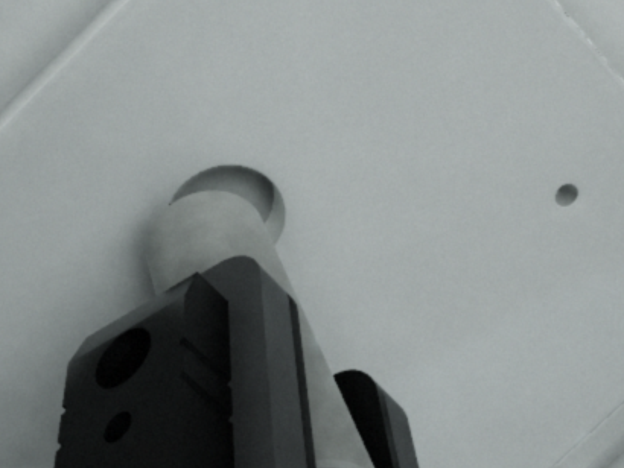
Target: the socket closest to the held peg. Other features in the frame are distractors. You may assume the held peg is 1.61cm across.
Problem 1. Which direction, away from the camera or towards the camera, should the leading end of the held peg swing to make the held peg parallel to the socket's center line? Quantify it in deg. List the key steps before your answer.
Leading end at (205, 241)
10 mm back along its center line: (220, 284)
If it were straight, that would be at (218, 278)
The difference has a component of 6.9 px away from the camera
At about 6.89 px/mm, that's 6.9 / 6.89 = 1.0 mm
Its rear end leans asin(1.0 / 10) = 6° that way, so its leading end points towards the camera
Answer: away, 6°
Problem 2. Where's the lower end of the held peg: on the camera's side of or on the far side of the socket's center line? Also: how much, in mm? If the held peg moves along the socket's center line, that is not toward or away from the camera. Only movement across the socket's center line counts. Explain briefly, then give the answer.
Leading end at (205, 241), socket at (225, 221)
Gap along the axis ≈ 8.9 mm
Pushed straight in, it lands at (195, 211)
Its miss has a component of 20.0 px towards the camera
Scale that way ≈ 6.25 px/mm
Offset = 20.0 / 6.25 = 3.2 mm
Answer: camera's side, 3.2 mm
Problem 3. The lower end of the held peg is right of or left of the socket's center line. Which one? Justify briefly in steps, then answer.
Leading end at (205, 241), socket at (225, 221)
Gap along the axis ≈ 8.9 mm
Pushed straight in, it lands at (195, 211)
Its miss has a component of 25.2 px left
Scale that way ≈ 7.11 px/mm
Offset = 25.2 / 7.11 = 3.5 mm
Answer: left
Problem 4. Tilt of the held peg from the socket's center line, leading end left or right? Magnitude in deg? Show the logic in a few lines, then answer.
Leading end at (205, 241)
10 mm back along its center line: (220, 284)
If it were straight, that would be at (218, 278)
The difference has a component of 0.0 px right
At about 8.07 px/mm, that's 0.0 / 8.07 = 0.0 mm
Its rear end leans asin(0.0 / 10) = 0° that way
Answer: 0°
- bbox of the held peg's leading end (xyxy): [144, 188, 264, 291]
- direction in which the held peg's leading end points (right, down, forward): [-0.25, -0.43, 0.87]
